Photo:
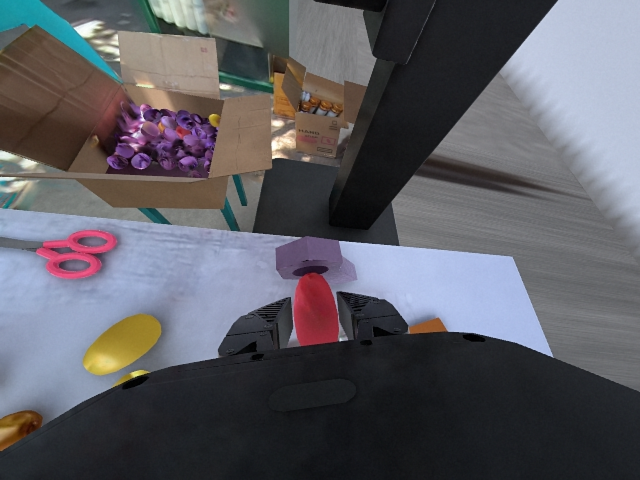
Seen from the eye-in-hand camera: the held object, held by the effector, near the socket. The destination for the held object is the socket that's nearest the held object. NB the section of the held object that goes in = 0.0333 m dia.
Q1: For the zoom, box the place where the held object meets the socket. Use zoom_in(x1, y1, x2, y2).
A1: zoom_in(240, 240, 350, 350)
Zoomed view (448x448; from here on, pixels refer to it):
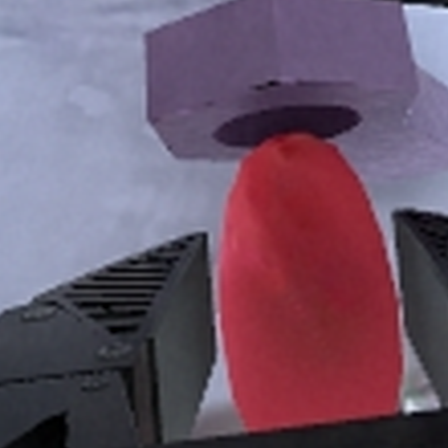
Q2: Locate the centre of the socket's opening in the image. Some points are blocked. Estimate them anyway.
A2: [288, 128]
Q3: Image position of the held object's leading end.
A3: [288, 137]
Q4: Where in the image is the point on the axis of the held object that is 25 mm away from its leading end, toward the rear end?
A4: [301, 245]
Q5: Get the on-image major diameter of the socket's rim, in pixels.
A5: 151
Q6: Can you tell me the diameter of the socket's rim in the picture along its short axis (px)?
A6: 41
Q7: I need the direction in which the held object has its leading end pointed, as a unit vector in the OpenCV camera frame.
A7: [-0.14, -0.89, 0.42]
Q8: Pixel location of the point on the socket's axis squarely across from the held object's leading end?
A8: [288, 130]
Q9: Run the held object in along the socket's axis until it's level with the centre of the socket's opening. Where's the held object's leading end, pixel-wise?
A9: [288, 135]
